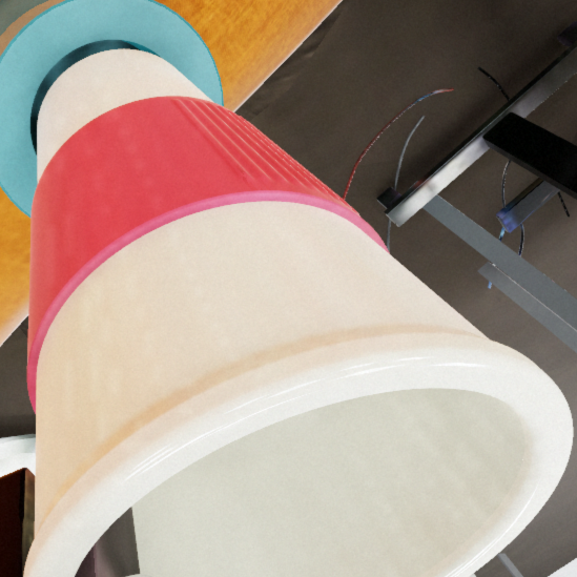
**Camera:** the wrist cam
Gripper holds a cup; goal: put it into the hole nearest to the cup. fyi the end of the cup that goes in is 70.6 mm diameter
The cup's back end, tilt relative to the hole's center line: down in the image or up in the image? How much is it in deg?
13 degrees down
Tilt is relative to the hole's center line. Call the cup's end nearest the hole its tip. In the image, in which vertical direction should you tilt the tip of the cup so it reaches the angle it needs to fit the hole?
Down
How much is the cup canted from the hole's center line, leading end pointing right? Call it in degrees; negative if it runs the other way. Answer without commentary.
6
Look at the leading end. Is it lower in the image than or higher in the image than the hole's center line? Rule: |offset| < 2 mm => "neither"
neither
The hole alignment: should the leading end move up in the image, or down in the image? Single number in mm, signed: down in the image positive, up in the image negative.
0
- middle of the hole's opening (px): [111, 122]
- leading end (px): [118, 126]
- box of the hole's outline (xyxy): [30, 39, 186, 199]
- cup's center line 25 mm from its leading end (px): [130, 154]
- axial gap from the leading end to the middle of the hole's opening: 8 mm
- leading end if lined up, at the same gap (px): [117, 126]
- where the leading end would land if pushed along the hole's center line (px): [112, 122]
